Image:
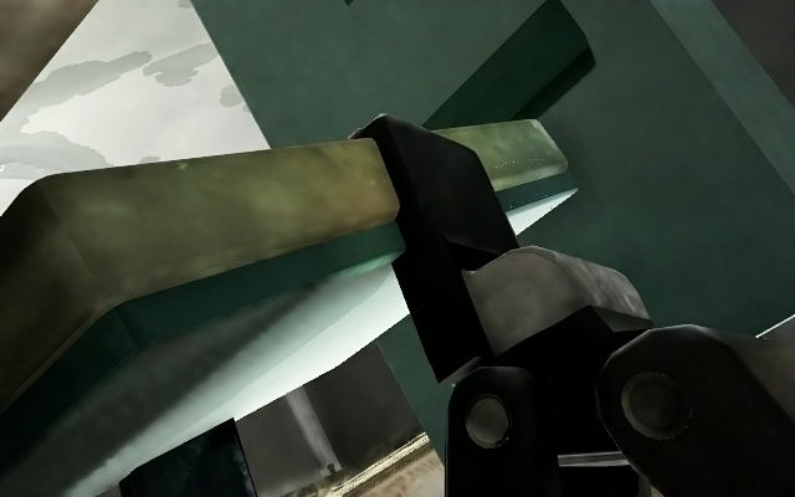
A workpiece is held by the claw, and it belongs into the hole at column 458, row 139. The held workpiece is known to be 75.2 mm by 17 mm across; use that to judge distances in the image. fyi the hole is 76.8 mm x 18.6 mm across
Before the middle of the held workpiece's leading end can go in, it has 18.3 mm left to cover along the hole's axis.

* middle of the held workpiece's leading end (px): [428, 253]
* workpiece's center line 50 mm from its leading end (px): [291, 306]
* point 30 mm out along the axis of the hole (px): [373, 142]
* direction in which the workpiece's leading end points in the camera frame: [0.48, -0.17, 0.86]
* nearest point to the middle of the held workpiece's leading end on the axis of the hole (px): [408, 141]
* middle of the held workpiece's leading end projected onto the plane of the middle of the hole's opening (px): [475, 243]
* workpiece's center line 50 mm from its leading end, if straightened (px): [249, 287]
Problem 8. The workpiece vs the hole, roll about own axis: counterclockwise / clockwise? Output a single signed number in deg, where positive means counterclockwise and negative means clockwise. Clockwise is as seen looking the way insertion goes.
-1
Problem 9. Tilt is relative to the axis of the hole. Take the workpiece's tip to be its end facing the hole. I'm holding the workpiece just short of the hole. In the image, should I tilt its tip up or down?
Down
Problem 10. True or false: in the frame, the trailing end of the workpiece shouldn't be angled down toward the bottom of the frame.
True
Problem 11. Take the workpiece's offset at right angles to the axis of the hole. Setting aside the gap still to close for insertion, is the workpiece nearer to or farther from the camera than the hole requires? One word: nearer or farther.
nearer
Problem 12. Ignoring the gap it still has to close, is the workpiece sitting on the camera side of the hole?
Yes
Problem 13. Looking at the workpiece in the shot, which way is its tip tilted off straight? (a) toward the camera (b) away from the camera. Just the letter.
b
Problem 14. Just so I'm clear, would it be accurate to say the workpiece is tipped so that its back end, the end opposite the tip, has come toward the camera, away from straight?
Yes
